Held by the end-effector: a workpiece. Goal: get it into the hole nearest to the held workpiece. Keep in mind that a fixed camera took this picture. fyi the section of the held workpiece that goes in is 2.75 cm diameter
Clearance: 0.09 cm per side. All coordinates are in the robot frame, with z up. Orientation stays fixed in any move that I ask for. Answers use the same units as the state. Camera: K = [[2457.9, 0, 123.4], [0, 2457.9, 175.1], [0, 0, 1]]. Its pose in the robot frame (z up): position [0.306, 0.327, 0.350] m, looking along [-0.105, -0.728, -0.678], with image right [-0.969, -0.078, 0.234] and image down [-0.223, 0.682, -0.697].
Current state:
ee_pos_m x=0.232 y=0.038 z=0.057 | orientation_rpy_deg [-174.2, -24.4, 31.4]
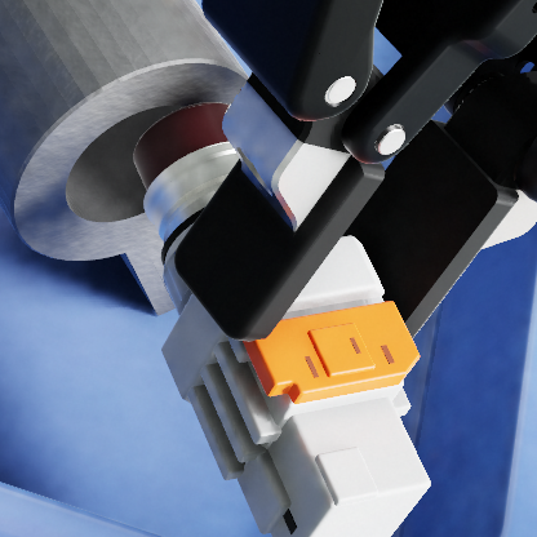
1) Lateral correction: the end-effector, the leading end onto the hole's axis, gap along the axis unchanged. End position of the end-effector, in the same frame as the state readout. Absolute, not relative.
x=0.238 y=0.042 z=0.049
